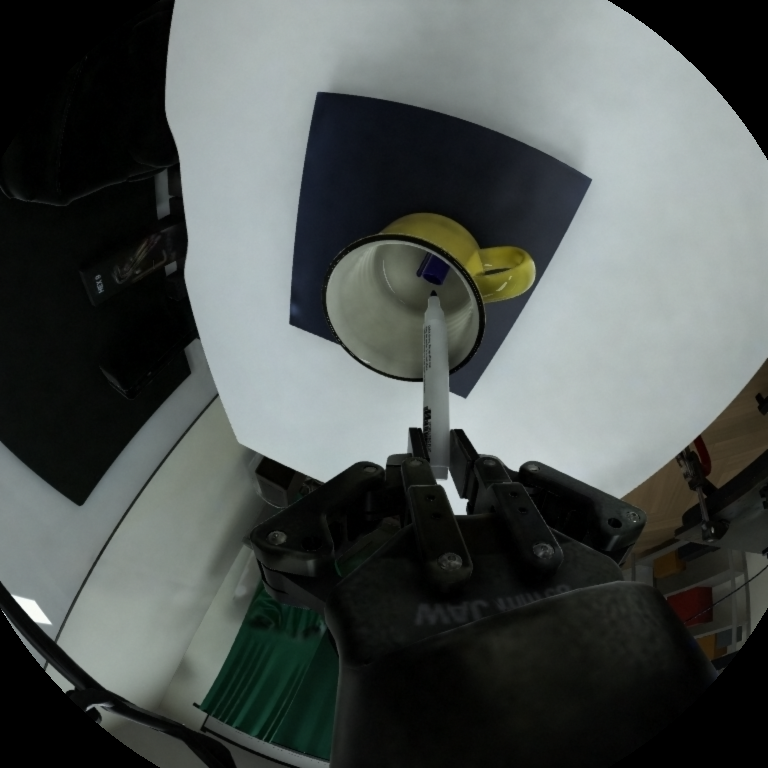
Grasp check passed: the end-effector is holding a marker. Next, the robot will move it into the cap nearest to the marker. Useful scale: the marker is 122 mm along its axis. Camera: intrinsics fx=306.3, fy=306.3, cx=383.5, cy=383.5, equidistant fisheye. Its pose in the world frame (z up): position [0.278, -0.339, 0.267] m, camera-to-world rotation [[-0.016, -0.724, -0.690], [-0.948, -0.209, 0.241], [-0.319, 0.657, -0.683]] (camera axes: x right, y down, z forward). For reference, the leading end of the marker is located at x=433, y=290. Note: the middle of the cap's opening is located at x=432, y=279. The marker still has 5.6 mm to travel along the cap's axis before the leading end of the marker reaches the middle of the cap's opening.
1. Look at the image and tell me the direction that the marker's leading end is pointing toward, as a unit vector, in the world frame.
[0.42, 0.23, -0.88]
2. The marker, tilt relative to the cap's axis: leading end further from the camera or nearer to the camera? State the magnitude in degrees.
22° further
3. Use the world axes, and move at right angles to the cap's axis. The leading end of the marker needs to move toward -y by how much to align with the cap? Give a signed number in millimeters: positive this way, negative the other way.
-3.0
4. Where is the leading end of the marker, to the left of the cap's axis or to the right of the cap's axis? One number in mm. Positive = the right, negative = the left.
4.1
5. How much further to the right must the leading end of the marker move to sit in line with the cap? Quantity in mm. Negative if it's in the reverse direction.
-4.1
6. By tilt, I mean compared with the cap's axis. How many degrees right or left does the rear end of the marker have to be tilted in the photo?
21° left.
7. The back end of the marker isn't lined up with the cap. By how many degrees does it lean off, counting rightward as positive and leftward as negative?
+21°
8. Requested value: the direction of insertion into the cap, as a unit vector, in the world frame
[0.63, -0.23, -0.74]
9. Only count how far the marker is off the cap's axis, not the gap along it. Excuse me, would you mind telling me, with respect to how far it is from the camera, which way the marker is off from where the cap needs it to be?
Too far from the camera
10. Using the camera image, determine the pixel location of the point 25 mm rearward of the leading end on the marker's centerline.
x=434, y=321
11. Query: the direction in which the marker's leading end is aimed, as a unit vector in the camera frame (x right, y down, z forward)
[0.05, -0.93, 0.37]
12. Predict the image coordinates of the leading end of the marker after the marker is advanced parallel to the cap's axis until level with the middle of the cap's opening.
x=436, y=283
